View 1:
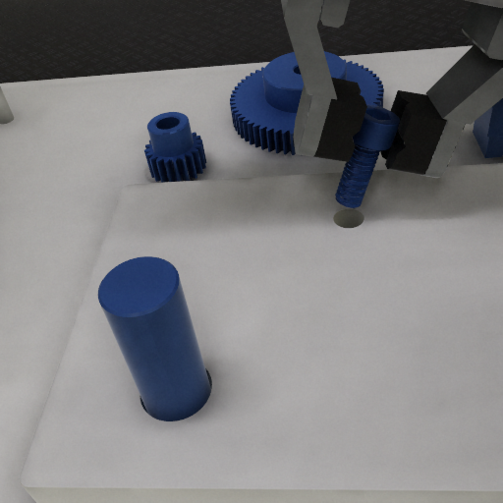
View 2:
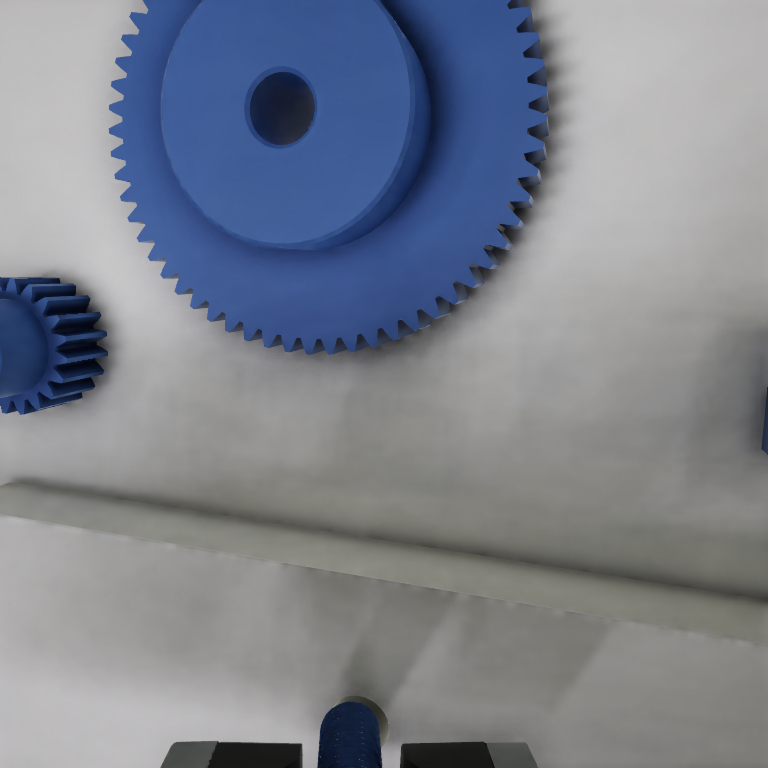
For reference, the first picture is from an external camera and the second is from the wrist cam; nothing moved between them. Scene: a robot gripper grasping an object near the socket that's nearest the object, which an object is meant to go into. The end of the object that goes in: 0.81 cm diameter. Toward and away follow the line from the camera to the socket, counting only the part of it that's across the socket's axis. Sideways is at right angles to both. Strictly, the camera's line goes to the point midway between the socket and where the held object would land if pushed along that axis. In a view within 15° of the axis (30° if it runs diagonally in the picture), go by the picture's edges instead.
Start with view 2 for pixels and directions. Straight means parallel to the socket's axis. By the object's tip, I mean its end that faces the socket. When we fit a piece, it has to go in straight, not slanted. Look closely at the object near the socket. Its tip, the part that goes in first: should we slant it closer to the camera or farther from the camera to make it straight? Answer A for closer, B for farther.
A
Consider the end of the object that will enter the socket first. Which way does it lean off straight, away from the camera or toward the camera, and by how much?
Away from the camera, 14°
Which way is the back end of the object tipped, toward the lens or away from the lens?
Toward the lens
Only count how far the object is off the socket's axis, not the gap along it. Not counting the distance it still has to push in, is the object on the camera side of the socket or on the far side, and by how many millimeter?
On the camera side, 2 mm.
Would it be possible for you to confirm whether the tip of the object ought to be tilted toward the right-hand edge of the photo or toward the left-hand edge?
It ought to be tilted toward the right-hand edge.
